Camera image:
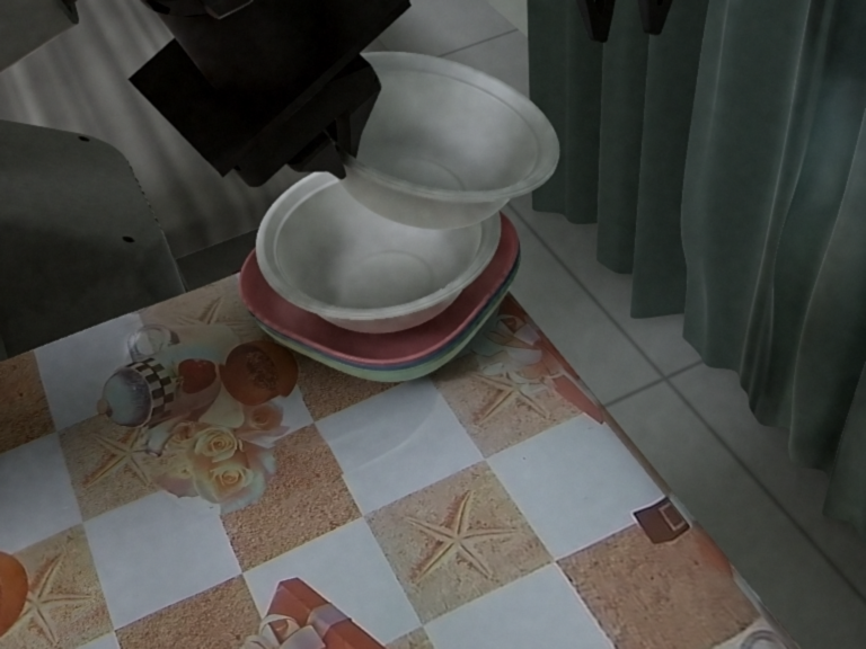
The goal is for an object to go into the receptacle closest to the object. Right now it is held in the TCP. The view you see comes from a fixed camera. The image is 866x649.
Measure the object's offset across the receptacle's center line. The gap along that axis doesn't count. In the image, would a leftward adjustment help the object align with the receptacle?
Yes
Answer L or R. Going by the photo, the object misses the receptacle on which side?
R
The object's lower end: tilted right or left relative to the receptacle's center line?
left
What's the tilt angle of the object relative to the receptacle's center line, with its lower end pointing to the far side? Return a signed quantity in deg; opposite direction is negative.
-2
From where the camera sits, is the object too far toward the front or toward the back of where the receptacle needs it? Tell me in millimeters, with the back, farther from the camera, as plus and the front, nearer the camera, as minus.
+5 mm
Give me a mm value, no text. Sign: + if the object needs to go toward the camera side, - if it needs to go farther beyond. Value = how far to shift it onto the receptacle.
5
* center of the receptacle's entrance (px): (377, 227)
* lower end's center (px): (414, 185)
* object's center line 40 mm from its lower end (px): (430, 123)
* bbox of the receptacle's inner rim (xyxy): [264, 157, 491, 308]
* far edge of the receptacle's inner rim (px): (368, 158)
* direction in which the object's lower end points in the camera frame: [-0.22, 0.73, 0.65]
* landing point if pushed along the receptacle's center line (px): (418, 214)
